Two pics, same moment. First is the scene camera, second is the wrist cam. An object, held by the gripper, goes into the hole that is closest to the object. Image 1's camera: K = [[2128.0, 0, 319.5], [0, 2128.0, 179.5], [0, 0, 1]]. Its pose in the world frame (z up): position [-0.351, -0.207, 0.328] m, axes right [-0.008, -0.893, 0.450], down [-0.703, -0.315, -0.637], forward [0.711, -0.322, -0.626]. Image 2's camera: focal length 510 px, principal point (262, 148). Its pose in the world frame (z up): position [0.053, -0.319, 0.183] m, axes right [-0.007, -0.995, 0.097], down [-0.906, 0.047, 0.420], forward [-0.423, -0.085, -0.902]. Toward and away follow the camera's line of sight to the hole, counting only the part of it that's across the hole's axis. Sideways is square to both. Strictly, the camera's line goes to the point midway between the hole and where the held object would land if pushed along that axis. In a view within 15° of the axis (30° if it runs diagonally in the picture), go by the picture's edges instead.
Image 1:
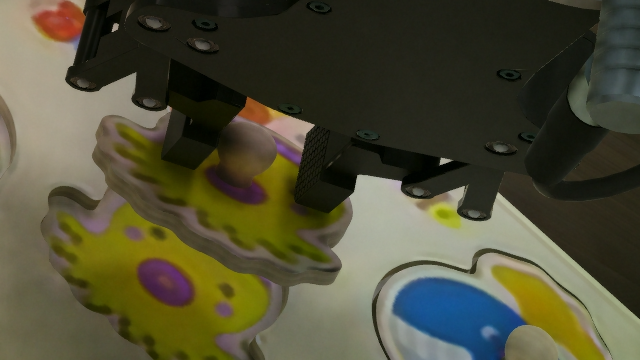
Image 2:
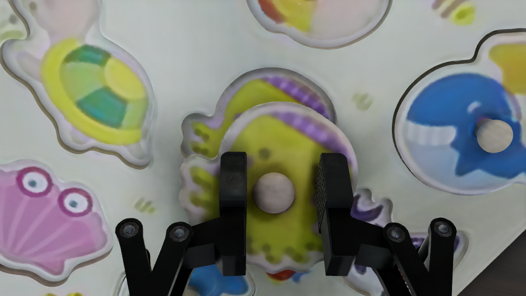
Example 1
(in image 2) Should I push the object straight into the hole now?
No. Swing the object's back end 14° farther from the camera, pivoting on its leading end. Move the object 1 mm right and 3 mm closer to the camera. Then slide it straight in.

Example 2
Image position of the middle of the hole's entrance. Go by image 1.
(171, 268)

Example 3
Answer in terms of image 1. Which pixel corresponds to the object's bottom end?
(226, 196)

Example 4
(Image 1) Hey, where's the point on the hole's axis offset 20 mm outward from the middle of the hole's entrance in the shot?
(209, 211)

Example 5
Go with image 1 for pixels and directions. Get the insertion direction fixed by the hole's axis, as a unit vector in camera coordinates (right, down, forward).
[-0.45, 0.64, 0.63]

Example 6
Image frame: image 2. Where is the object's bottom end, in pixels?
(270, 191)

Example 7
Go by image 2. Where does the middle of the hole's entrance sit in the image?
(262, 145)

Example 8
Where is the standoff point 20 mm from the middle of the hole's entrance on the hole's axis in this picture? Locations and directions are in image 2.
(268, 169)

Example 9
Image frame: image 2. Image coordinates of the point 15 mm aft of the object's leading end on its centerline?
(273, 205)

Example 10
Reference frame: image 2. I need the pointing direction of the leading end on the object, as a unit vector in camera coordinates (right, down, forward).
[-0.05, -0.20, 0.98]

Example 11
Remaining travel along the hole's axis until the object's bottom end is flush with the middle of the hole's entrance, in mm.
29 mm

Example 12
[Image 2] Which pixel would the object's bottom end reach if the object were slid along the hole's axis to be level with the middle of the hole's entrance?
(262, 154)

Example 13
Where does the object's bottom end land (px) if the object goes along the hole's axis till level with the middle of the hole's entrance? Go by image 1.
(170, 280)
